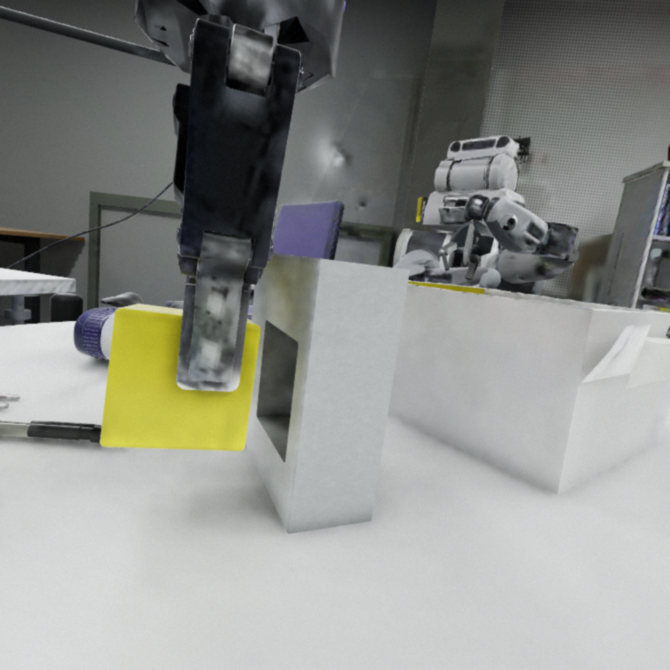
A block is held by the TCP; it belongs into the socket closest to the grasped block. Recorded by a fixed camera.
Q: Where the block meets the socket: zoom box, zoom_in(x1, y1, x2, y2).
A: zoom_in(50, 260, 330, 540)
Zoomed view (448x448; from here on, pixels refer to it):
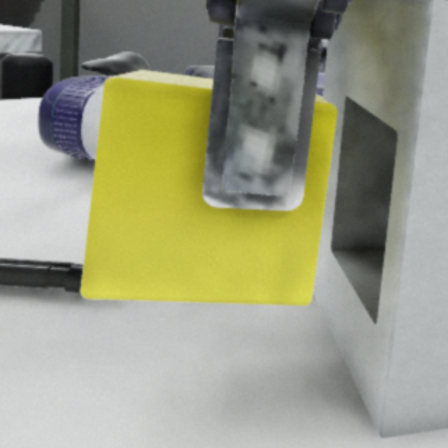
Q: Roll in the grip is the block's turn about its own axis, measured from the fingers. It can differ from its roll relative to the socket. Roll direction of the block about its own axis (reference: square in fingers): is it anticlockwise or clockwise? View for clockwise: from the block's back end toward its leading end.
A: Anticlockwise
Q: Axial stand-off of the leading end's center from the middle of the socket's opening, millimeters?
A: 12.9 mm
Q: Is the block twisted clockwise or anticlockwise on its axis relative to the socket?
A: Anticlockwise
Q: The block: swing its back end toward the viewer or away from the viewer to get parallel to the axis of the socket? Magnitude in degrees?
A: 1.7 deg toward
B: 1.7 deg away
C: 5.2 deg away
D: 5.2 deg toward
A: D
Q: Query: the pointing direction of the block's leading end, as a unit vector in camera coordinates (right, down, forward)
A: [0.94, 0.12, 0.32]
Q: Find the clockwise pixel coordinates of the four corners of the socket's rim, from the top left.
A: [345, 95], [398, 132], [376, 327], [330, 249]
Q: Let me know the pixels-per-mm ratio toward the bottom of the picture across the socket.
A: 3.6
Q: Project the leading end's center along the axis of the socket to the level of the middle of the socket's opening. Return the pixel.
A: [360, 187]
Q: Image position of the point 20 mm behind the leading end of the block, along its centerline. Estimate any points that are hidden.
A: [237, 180]
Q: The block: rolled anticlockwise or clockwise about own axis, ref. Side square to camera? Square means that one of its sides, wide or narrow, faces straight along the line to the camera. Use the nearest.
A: Clockwise
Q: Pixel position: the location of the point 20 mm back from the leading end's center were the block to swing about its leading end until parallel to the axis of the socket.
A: [237, 187]
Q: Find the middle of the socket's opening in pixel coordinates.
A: [359, 199]
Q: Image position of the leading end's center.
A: [314, 187]
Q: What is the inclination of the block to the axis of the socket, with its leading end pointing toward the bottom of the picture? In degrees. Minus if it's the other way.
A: 4.8
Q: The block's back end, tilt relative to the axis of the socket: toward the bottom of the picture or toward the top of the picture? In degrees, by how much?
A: 4.8 deg up
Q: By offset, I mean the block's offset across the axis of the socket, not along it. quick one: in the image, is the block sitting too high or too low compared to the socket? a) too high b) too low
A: a
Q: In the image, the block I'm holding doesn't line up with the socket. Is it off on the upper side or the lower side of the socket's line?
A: upper
